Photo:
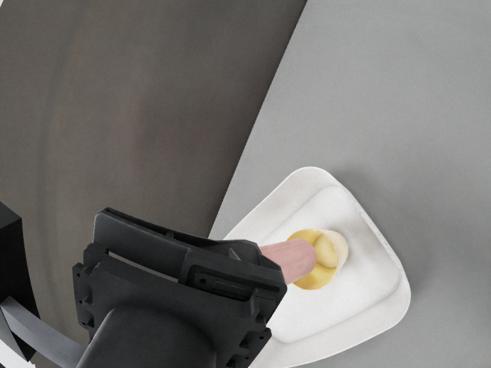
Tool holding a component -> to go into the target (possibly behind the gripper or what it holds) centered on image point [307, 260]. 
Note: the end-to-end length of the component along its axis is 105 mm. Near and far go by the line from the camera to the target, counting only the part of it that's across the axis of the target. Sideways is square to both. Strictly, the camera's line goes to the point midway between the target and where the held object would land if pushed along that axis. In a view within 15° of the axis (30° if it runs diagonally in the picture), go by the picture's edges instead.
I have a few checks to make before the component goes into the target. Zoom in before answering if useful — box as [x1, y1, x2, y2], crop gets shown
[240, 200, 350, 310]
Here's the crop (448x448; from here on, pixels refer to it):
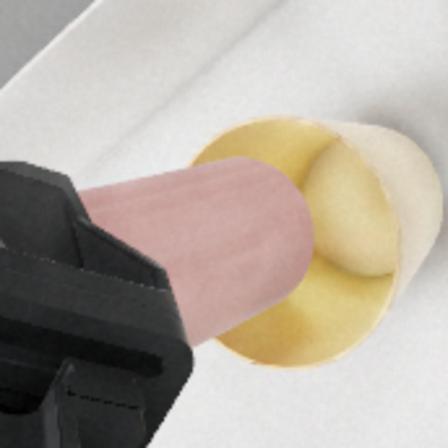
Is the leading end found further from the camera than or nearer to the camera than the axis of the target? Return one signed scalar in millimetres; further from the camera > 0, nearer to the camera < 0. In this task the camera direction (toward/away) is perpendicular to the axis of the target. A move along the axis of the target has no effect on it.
2.6
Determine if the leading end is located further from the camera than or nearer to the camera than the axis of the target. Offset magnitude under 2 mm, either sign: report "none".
further
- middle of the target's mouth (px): (276, 246)
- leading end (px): (243, 234)
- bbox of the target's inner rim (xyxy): [170, 121, 395, 366]
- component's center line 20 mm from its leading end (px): (207, 247)
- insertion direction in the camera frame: [0.67, 0.09, 0.74]
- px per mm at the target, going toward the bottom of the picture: 3.4
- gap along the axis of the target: 10.6 mm
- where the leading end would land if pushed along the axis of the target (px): (260, 227)
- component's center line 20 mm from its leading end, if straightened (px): (206, 247)
